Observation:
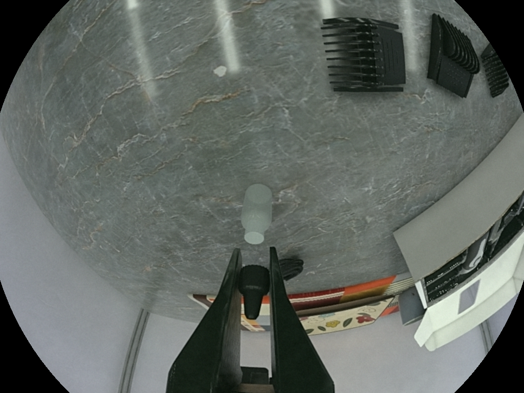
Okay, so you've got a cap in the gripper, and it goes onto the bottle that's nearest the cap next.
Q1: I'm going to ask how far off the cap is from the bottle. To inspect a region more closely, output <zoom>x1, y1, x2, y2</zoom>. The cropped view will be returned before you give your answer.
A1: <zoom>160, 190, 320, 350</zoom>
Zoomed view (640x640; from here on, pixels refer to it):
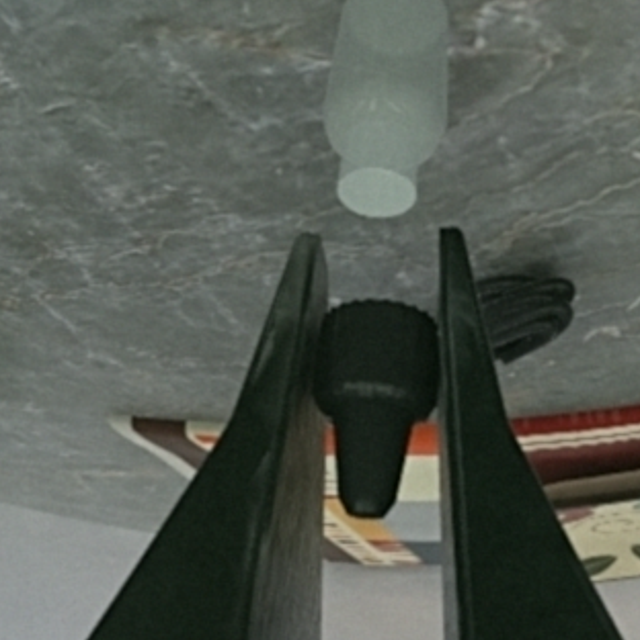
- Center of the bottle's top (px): [376, 193]
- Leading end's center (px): [380, 326]
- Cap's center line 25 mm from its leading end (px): [366, 511]
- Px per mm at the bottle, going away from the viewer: 4.2
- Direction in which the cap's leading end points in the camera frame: [0.05, -0.63, 0.77]
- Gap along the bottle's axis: 22.5 mm
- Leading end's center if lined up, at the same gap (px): [363, 326]
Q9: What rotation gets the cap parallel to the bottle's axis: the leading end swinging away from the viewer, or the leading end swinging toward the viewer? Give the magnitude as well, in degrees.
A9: Away, 1 deg
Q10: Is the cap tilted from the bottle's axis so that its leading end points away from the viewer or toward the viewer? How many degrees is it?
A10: Toward, 1 deg
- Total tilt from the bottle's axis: 1 deg
